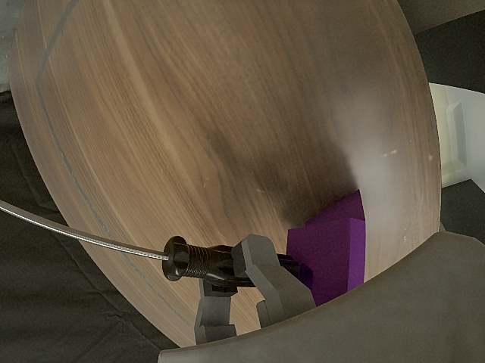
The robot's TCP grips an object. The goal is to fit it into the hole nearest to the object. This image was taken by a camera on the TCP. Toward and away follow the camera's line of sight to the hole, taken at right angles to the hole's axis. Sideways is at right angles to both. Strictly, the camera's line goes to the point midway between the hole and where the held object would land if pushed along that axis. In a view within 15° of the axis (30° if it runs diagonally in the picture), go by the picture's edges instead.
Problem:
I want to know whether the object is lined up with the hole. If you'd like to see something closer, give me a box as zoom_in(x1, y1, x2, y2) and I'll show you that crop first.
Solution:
zoom_in(200, 180, 370, 350)
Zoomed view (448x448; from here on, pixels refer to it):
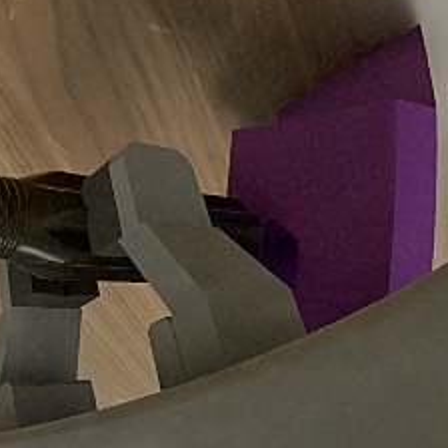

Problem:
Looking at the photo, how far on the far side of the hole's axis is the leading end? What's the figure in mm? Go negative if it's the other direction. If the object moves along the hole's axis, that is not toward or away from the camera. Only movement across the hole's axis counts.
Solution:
10

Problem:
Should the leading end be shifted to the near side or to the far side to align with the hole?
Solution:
Near side

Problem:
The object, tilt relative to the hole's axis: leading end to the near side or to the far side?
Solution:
Far side

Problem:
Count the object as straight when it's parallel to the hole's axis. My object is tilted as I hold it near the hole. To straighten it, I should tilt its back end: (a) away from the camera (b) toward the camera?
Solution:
a

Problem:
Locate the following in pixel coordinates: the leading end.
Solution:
(238, 240)

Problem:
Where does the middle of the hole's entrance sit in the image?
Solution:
(268, 263)

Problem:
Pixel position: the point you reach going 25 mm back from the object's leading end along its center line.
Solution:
(170, 236)

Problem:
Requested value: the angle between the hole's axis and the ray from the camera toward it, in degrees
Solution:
50°

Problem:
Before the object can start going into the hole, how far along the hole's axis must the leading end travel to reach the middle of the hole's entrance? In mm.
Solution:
3 mm

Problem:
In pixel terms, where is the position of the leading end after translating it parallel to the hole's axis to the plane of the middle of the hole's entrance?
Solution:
(246, 240)

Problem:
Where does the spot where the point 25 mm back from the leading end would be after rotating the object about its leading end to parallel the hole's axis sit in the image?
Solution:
(156, 234)
